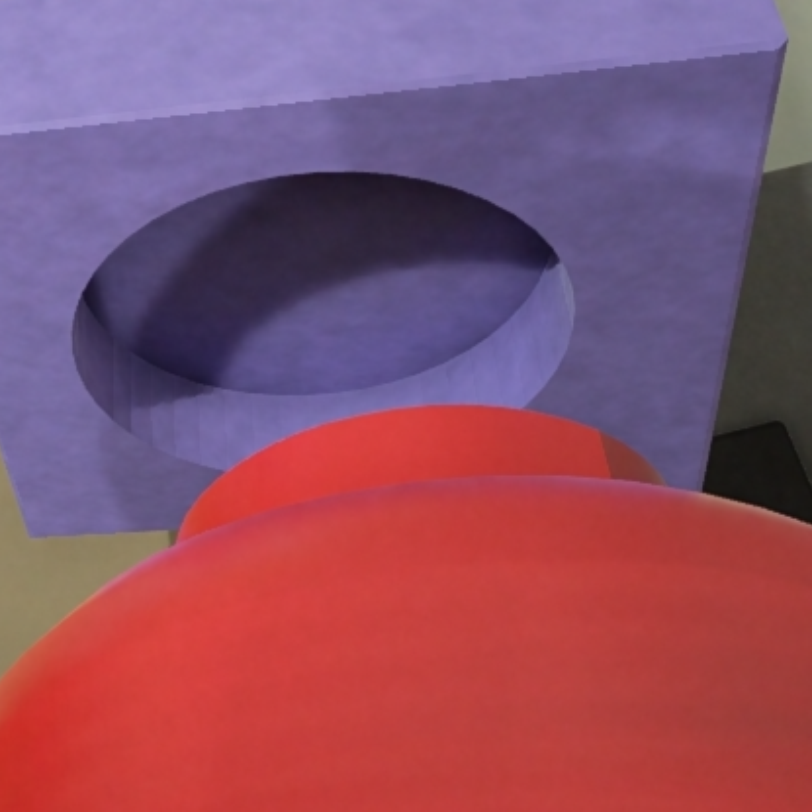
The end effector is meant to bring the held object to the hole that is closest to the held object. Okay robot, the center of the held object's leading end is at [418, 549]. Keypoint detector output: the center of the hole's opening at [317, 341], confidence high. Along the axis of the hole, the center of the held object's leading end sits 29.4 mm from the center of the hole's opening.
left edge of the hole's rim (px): [74, 365]
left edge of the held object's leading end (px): [175, 571]
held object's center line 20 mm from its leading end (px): [445, 705]
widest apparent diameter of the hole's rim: 504 px
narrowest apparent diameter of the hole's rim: 305 px
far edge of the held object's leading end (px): [429, 672]
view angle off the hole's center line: 52 degrees
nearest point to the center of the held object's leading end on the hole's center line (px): [336, 540]
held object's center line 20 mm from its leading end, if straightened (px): [440, 709]
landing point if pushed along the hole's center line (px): [391, 349]
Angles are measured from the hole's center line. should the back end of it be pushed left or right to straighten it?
left
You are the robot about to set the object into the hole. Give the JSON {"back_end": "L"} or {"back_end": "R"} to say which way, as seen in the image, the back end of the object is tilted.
{"back_end": "R"}
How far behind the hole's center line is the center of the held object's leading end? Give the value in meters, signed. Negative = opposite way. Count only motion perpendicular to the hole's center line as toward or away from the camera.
0.0031
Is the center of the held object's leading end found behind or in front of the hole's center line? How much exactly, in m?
behind, 0.0031 m
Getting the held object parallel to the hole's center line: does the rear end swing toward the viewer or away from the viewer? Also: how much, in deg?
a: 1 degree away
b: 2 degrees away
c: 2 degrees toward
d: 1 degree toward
b
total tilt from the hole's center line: 3 degrees
